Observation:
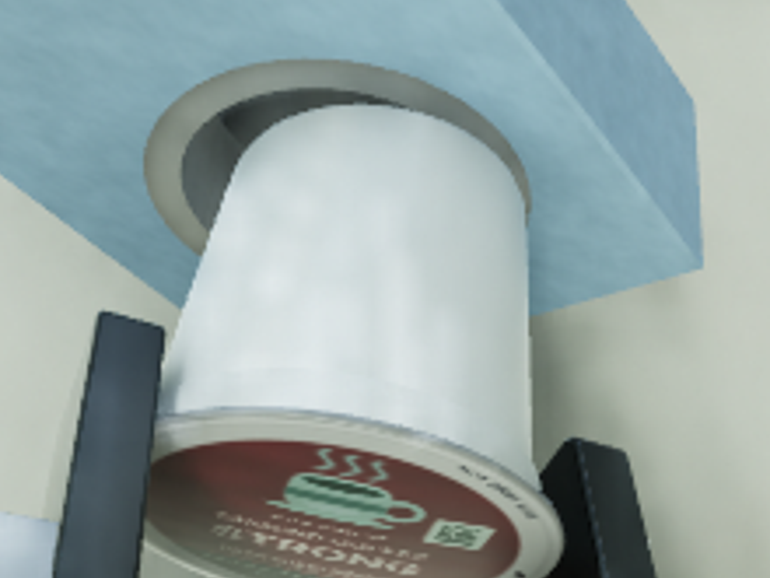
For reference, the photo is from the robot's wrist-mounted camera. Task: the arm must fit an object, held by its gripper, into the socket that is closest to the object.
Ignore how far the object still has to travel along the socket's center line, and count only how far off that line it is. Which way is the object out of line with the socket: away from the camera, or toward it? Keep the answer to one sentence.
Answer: It is out of line toward the camera.
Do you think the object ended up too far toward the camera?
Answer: Yes
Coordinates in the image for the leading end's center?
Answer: (379, 198)
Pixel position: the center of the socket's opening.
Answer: (334, 197)
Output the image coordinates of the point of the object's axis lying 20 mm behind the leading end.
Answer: (356, 334)
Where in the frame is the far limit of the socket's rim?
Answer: (322, 285)
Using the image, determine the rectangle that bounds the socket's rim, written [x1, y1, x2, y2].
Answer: [180, 88, 491, 287]
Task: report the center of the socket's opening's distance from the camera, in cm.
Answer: 15.5 cm
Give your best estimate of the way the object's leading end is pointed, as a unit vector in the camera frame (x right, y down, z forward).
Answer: [0.14, -0.85, 0.50]
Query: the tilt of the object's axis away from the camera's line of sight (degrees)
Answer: 52.2
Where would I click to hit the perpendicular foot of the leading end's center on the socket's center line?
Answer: (333, 204)
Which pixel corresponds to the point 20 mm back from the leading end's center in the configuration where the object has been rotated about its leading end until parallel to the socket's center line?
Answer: (359, 333)
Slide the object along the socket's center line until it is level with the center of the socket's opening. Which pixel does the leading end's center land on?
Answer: (380, 190)
